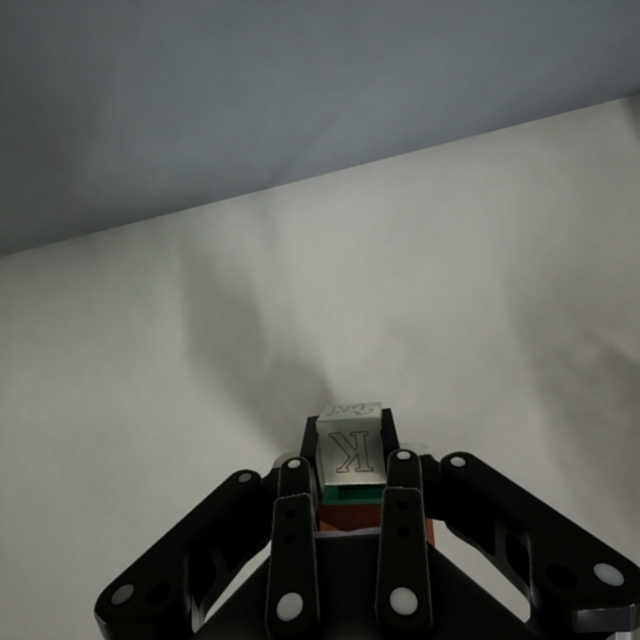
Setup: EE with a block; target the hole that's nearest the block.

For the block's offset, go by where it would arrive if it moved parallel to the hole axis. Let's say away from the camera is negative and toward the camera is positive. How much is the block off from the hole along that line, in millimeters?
+10.3 mm
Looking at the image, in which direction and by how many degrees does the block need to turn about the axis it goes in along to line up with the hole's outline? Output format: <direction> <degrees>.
counterclockwise 3
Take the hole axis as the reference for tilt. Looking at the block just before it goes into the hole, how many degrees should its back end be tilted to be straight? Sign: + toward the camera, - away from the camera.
+12°
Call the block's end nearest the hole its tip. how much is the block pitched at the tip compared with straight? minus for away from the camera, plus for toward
+12°
